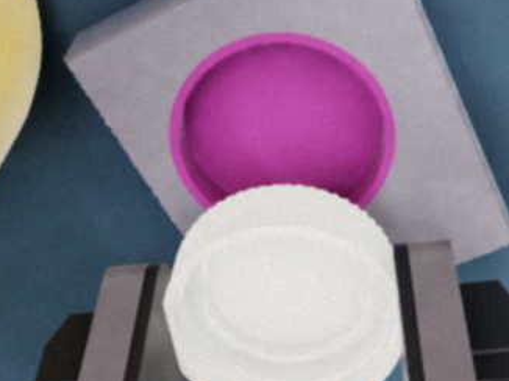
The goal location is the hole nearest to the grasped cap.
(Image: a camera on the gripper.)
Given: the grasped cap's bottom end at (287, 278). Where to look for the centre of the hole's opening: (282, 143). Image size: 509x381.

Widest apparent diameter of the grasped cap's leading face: 223 px
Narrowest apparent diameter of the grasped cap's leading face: 181 px
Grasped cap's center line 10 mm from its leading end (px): (284, 325)
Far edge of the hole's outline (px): (278, 230)
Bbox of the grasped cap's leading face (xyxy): [176, 180, 399, 362]
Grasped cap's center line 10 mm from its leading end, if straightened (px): (285, 325)
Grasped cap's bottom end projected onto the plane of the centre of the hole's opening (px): (291, 182)
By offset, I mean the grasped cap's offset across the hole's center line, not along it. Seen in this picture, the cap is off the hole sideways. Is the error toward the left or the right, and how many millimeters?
Toward the right, 2 mm
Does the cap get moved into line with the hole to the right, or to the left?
left
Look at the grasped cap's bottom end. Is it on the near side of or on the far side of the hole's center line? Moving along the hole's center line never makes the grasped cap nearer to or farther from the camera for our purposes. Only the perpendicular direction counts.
Far side
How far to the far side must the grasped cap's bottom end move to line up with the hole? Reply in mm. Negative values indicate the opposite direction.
-7
